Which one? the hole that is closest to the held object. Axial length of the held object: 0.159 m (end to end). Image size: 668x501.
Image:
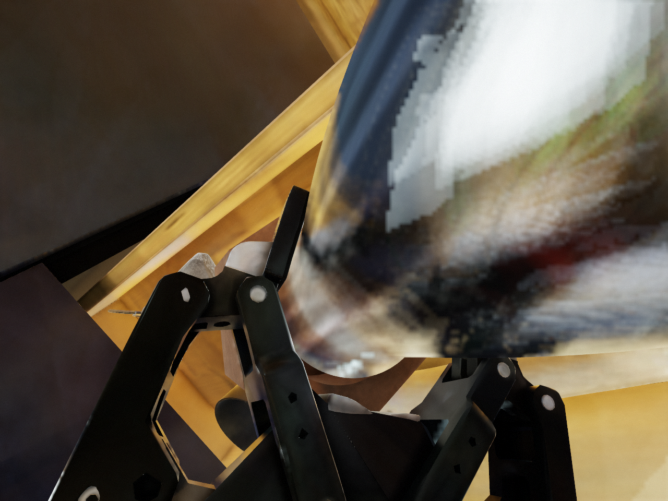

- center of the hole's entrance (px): (344, 302)
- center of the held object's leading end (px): (352, 291)
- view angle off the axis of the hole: 26°
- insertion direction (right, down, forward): [-0.41, 0.19, 0.89]
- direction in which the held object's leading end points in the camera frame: [-0.29, 0.37, 0.88]
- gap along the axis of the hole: 12 mm
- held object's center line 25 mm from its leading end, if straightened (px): (380, 286)
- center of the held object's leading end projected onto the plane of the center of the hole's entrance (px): (341, 293)
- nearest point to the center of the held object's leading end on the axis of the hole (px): (355, 300)
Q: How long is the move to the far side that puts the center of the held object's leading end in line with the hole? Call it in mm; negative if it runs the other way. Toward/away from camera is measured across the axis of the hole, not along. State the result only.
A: 1
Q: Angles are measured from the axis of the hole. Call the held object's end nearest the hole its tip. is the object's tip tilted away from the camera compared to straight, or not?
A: yes
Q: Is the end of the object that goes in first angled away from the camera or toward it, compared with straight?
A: away
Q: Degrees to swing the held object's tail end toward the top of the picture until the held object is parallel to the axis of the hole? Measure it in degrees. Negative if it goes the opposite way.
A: -12
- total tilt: 13°
